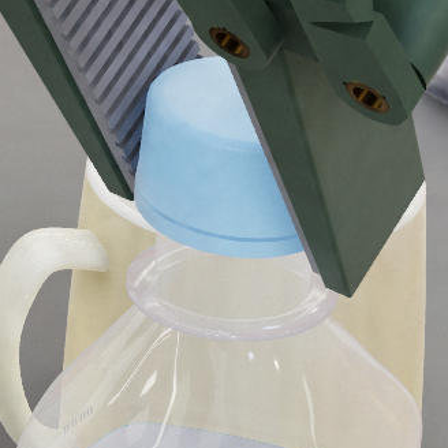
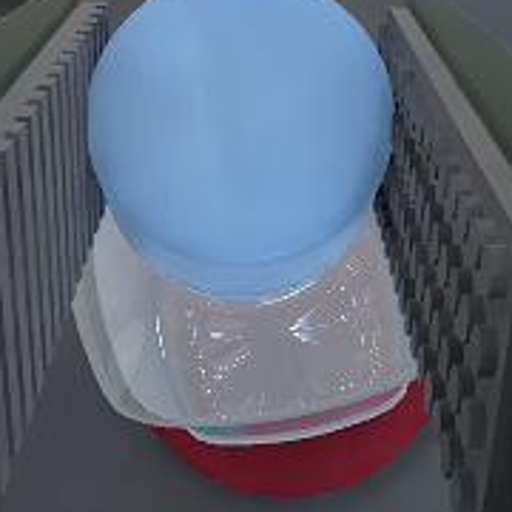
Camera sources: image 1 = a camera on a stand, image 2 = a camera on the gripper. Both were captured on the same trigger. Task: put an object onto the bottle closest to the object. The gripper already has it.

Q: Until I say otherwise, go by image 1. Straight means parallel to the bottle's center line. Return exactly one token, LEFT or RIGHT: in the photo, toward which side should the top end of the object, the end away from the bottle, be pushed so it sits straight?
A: LEFT

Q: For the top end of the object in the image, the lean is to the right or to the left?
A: right

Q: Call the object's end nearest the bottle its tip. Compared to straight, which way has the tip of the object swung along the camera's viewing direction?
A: Away from the camera

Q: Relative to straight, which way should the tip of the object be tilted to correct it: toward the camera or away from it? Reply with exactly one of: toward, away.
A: toward

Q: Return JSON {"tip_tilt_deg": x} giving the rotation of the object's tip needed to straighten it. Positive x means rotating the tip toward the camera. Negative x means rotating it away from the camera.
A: {"tip_tilt_deg": 2}

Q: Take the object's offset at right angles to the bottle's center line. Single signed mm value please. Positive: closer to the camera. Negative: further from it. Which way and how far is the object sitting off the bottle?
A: 2

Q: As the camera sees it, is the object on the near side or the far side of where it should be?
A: the near side

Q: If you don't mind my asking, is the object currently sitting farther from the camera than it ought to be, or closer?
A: closer
